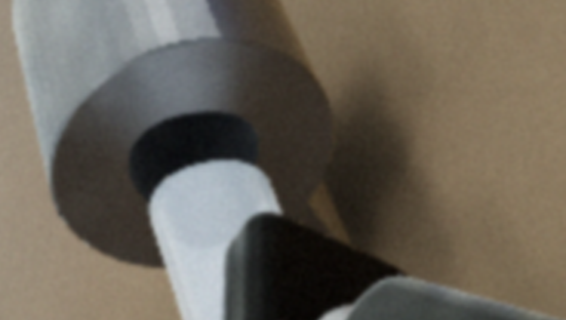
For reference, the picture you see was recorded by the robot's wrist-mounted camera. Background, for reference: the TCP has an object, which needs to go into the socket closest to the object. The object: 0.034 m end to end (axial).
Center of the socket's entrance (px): x=194, y=162
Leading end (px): x=210, y=207
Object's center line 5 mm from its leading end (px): x=219, y=232
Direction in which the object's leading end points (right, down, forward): [-0.17, -0.65, 0.74]
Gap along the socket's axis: 13 mm
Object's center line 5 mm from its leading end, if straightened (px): x=219, y=233
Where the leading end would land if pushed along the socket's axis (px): x=188, y=146
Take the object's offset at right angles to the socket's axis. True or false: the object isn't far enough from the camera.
True
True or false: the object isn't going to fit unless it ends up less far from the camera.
False
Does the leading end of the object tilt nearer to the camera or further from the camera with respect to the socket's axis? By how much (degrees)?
1° further
